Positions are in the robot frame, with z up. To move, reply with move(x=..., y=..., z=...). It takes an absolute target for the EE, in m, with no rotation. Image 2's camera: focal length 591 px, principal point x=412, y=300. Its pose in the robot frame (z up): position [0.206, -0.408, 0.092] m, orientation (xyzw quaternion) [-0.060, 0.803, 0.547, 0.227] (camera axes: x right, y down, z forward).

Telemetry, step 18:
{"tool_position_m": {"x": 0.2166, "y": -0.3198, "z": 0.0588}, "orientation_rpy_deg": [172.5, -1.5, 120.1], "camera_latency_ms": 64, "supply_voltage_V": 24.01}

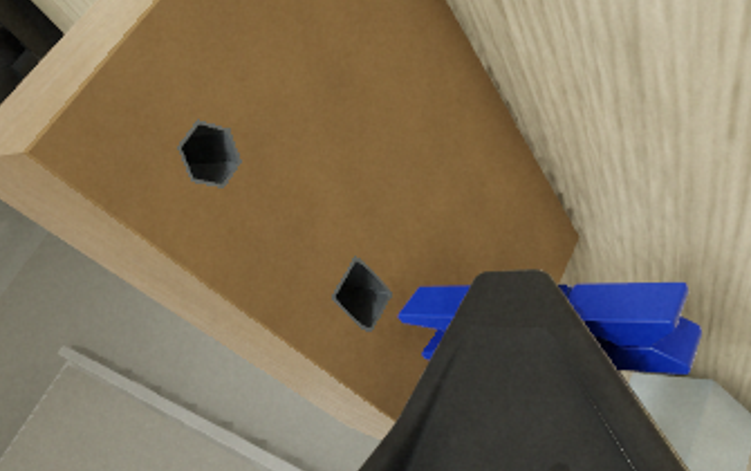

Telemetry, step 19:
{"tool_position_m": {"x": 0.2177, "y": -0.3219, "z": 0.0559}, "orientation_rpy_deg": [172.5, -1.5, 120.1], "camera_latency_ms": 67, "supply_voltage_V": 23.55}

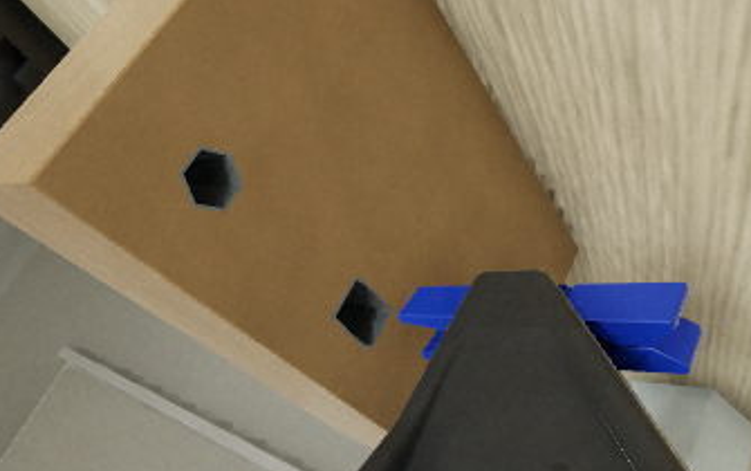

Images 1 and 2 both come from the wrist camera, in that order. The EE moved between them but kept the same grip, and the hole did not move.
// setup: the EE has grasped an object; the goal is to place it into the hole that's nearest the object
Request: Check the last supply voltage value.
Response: 23.55 V

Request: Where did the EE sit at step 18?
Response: {"x": 0.2166, "y": -0.3198, "z": 0.0588}

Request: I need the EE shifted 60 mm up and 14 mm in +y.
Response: move(x=0.2177, y=-0.3079, z=0.1159)
